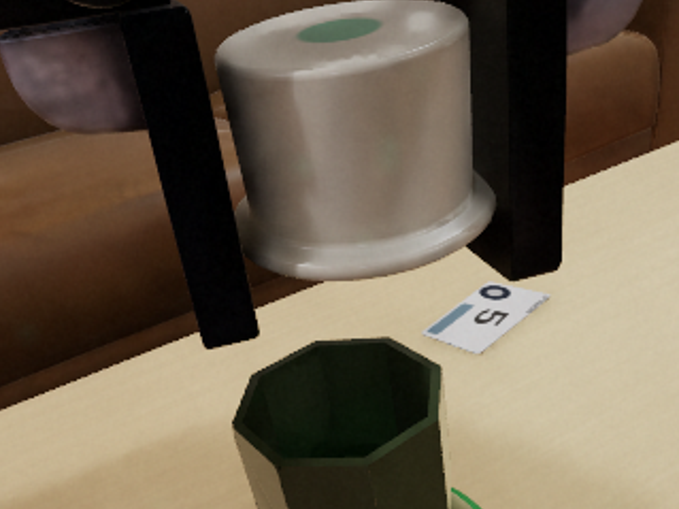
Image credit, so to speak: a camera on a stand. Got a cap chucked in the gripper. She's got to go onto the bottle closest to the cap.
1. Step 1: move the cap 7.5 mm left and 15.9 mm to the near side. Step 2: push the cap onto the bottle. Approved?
Not yet. Swing the cap's upper end 3.1 degrees to the far side, pivoting on its lower end. Then make that move, and guide it straight on.
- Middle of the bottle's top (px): (338, 394)
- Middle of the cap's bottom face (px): (363, 213)
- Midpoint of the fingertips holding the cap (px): (370, 286)
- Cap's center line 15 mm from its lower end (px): (348, 103)
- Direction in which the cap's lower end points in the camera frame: [0.13, 0.77, 0.63]
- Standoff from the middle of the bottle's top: 18.0 mm
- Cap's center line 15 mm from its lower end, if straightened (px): (346, 101)
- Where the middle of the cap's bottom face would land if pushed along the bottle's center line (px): (379, 323)
